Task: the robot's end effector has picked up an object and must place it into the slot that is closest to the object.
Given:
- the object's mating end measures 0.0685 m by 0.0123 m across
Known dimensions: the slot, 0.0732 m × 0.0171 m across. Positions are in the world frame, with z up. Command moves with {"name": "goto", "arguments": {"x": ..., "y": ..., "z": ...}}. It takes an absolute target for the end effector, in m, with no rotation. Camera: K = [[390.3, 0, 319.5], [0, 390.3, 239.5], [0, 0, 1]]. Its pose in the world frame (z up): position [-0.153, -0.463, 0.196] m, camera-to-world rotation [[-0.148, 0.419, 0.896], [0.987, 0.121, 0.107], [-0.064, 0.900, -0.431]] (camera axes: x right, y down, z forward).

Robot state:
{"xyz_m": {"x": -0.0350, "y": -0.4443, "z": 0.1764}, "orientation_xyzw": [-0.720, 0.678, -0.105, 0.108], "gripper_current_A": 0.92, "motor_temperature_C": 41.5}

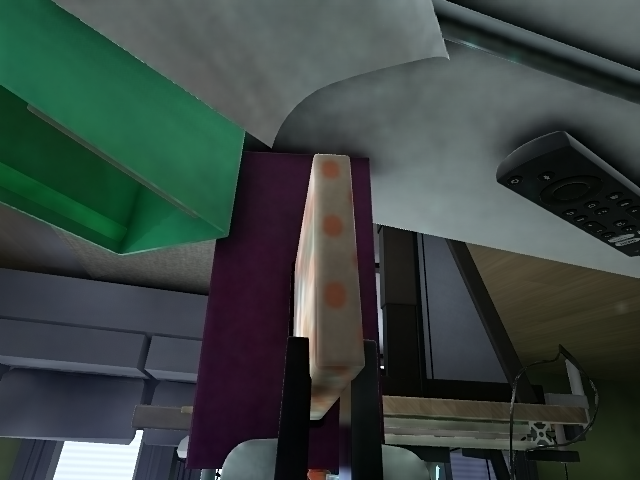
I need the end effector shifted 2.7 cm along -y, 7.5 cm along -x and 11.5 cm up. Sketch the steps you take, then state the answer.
Now at {"x": -0.0350, "y": -0.4443, "z": 0.1764}
Move by {"x": -0.0750, "y": -0.0270, "z": 0.1150}
x: -0.0350 - 0.0750 = -0.1100
y: -0.4443 - 0.0270 = -0.4713
z: 0.1764 + 0.1150 = 0.2914
=> {"name": "goto", "arguments": {"x": -0.1100, "y": -0.4713, "z": 0.2914}}

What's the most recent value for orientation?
[-0.720, 0.678, -0.105, 0.108]

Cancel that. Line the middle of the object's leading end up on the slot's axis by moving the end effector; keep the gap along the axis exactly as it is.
{"name": "goto", "arguments": {"x": -0.0350, "y": -0.4440, "z": 0.1764}}
